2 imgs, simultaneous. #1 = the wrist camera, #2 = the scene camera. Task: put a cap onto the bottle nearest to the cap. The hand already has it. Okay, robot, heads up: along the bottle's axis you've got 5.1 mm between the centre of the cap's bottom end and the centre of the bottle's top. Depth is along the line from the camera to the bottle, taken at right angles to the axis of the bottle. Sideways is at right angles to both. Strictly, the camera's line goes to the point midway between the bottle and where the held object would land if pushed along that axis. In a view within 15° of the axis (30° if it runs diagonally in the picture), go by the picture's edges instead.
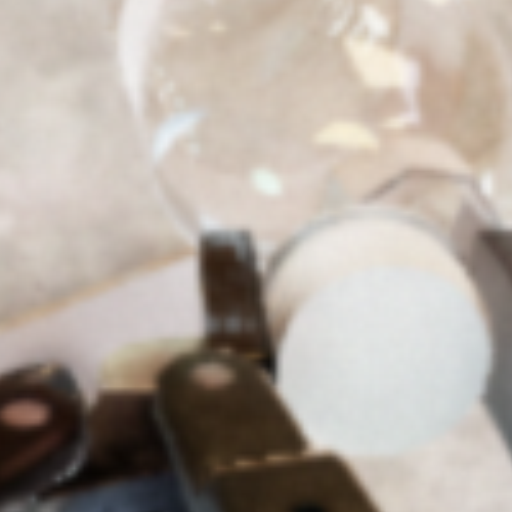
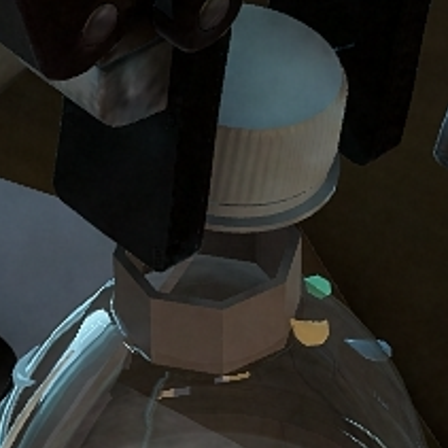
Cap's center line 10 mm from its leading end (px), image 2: (233, 98)
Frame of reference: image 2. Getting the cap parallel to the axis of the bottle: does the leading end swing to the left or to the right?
Right
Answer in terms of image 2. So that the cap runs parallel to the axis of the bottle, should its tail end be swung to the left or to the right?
Left
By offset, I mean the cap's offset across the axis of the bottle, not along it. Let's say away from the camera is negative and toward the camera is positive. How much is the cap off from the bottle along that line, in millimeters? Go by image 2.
-11.1 mm
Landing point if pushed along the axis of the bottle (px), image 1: (352, 291)
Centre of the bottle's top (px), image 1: (419, 245)
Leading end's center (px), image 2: (223, 157)
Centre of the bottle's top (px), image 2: (207, 244)
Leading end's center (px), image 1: (363, 308)
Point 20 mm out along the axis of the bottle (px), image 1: (471, 316)
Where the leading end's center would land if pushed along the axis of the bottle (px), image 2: (224, 186)
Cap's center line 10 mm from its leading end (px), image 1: (376, 342)
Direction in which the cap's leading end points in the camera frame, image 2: [-0.16, 0.78, 0.61]
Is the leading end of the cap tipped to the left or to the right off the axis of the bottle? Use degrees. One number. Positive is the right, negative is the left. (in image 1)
4
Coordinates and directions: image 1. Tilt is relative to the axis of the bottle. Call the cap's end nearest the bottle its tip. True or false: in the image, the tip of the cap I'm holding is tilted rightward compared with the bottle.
True
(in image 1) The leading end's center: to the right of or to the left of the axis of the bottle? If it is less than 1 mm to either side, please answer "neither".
Left
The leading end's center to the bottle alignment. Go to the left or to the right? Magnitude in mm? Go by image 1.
11.3 mm right
